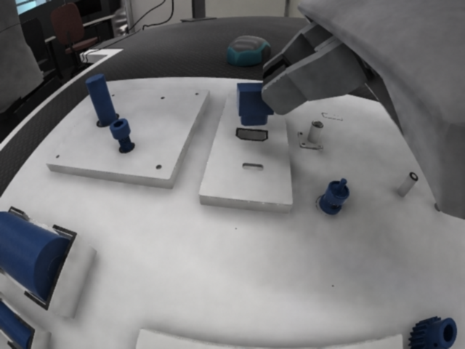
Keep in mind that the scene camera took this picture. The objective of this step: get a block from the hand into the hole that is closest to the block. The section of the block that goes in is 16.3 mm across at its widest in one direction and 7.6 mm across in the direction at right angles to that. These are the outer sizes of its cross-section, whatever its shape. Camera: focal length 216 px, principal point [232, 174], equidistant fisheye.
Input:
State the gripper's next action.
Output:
Turn the block 13.6° clockwise, as seen from its back end. Then push it straight in.
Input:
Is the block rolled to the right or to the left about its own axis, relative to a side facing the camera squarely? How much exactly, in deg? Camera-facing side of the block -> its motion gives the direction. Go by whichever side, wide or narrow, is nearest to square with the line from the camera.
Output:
13.0° right
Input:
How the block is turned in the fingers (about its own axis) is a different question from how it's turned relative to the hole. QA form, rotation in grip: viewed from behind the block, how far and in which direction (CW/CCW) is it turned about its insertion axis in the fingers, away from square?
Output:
14.1° CCW
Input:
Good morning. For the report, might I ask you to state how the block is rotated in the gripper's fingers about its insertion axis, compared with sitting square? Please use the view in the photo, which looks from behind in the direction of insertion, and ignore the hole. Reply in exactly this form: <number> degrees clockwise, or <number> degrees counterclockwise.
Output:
14.1 degrees counterclockwise
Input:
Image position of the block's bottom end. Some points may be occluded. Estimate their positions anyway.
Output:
[253, 122]
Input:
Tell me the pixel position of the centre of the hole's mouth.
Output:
[252, 134]
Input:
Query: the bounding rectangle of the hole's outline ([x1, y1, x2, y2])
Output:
[238, 129, 265, 140]
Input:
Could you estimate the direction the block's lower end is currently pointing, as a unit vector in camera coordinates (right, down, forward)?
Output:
[0.00, 0.66, 0.75]
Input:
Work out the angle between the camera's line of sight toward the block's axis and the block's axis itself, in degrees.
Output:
55.6
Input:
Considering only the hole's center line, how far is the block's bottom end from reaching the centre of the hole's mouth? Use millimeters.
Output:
9.7 mm
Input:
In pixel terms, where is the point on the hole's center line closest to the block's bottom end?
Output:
[253, 122]
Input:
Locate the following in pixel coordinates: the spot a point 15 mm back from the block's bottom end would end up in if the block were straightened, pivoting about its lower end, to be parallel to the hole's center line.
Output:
[255, 101]
